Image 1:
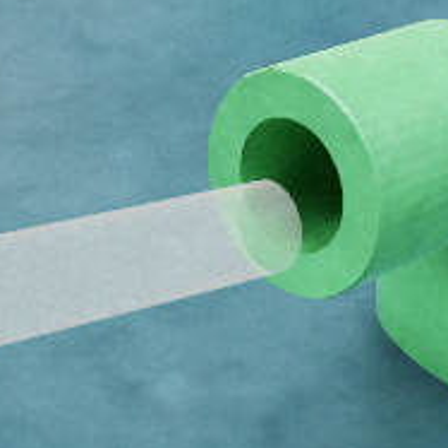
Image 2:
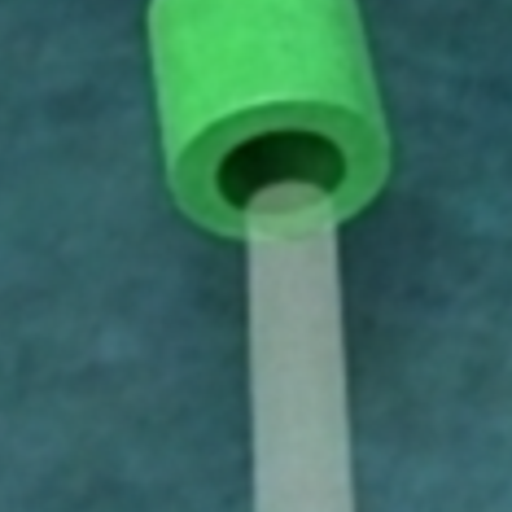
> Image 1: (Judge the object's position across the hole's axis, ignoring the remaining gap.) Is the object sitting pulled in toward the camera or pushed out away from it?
Pushed out away from the camera, 2.6 mm.

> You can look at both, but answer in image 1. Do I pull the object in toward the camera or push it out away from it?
Pull it in toward the camera, 2.6 mm.

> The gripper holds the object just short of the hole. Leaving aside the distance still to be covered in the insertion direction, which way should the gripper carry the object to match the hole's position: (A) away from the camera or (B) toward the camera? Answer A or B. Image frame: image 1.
B

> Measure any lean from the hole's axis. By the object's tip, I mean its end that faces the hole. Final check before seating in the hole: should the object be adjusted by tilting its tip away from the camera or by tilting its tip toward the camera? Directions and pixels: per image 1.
It should be adjusted by tilting its tip 2° away from the camera.

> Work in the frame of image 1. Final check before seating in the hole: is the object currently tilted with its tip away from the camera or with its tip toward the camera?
It is tilted with its tip 2° toward the camera.

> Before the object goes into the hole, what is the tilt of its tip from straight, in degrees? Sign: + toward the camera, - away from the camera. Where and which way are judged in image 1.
+2°

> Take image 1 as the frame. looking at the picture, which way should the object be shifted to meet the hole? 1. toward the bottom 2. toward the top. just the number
2

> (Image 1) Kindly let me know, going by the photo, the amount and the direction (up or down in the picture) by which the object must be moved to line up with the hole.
Up, 3.5 mm

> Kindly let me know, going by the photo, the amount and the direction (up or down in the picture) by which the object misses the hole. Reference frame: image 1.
Down, 3.5 mm

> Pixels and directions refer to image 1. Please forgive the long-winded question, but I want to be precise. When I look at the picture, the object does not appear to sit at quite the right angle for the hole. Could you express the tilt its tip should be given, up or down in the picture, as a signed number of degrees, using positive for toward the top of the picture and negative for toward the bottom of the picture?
+6°

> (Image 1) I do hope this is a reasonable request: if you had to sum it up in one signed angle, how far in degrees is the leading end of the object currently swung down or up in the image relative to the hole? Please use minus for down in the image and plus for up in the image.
-6°
